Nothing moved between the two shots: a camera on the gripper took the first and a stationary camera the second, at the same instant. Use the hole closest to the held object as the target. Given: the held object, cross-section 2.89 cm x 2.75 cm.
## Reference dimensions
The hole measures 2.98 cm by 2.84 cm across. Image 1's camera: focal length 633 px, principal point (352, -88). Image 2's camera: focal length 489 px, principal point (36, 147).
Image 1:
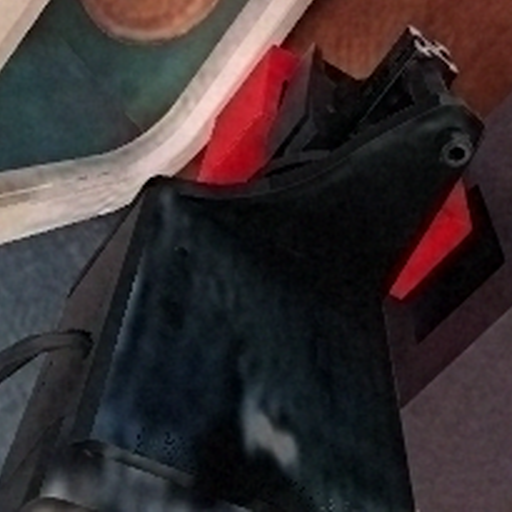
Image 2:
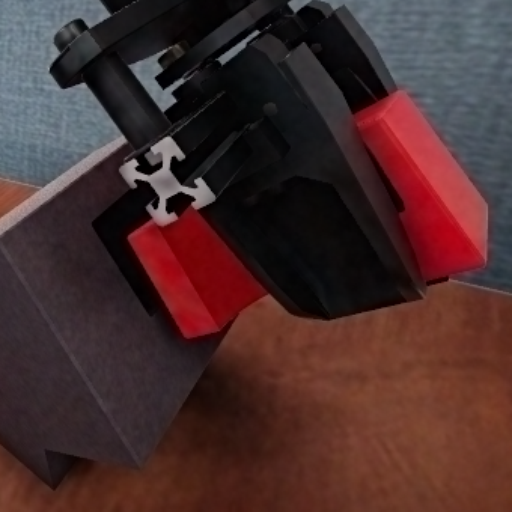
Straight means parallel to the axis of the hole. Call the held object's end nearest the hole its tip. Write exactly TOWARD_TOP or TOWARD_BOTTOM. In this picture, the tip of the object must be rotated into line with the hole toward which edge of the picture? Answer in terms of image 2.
TOWARD_TOP
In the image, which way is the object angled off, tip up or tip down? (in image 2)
Tip down
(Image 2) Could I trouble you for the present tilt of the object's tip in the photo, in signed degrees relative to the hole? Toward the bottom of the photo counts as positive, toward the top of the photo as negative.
+6°
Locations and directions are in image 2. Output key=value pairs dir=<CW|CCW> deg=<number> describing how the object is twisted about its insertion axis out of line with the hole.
dir=CW deg=8
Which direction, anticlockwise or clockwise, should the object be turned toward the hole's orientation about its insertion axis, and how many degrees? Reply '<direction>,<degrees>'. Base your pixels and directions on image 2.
anticlockwise,8
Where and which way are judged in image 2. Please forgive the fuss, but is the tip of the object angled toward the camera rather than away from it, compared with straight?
Yes
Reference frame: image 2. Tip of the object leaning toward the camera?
Yes
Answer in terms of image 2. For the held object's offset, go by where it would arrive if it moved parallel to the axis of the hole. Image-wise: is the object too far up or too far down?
Too far down
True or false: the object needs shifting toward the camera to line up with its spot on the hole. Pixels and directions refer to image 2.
True
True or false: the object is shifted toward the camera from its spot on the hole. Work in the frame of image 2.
False
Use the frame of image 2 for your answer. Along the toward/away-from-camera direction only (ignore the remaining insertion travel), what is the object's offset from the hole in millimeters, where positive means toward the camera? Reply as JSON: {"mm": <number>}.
{"mm": -2.4}
